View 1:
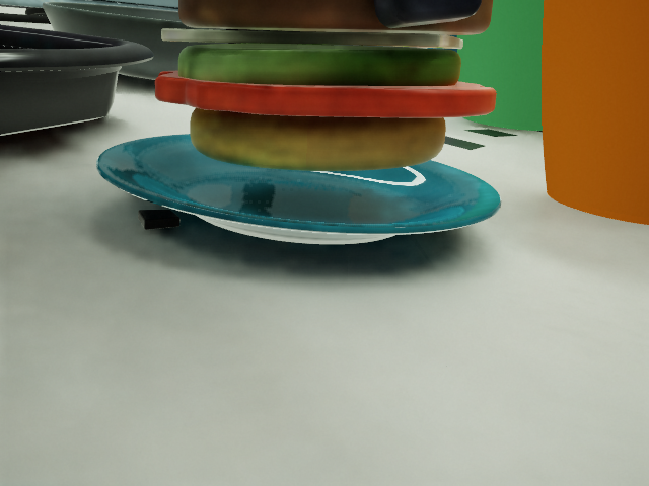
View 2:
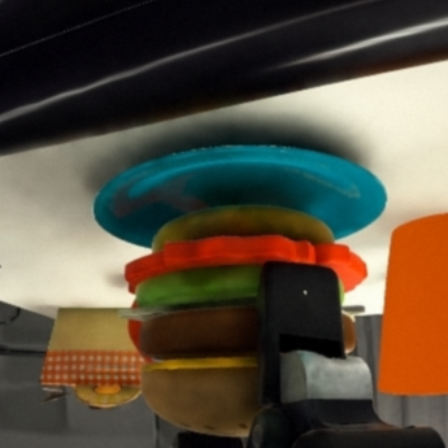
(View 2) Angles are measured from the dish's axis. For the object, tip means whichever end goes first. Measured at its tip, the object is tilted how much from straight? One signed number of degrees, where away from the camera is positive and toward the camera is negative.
+5°

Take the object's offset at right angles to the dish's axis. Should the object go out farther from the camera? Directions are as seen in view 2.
No

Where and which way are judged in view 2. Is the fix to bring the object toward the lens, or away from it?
Toward the lens, 4 mm.
